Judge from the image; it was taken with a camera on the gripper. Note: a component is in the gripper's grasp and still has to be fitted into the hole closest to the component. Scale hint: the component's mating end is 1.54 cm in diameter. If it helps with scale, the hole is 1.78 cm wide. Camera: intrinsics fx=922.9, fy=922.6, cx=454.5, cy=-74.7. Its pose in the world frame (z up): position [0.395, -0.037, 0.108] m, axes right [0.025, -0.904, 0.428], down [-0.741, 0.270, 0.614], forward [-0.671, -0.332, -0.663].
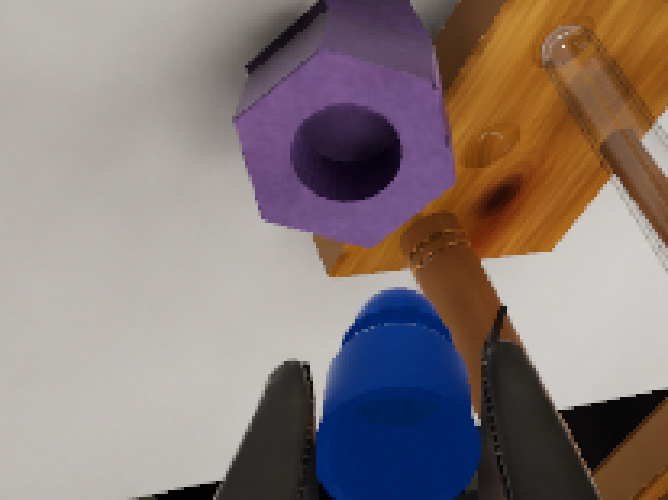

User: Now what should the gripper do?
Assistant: Move the component 8.2 mm left and 3.1 mm away from the camera. Then push it straight in.
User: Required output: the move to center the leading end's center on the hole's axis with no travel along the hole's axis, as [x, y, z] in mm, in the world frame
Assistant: [-2.2, 8.2, -2.3]
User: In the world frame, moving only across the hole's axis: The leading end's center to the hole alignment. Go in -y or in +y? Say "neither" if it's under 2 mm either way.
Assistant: +y
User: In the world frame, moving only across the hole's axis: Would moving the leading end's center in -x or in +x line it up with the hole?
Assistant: -x
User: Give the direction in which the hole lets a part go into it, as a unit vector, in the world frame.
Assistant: [-0.42, -0.35, -0.84]
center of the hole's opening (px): (346, 153)
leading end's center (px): (397, 313)
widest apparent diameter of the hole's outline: 112 px
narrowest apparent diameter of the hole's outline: 97 px
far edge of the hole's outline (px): (344, 202)
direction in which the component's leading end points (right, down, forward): [-0.06, -0.29, 0.96]
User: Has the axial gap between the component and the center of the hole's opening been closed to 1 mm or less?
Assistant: no
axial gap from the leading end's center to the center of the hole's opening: 40.1 mm
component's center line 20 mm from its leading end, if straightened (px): (396, 456)
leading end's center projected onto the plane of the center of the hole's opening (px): (398, 139)
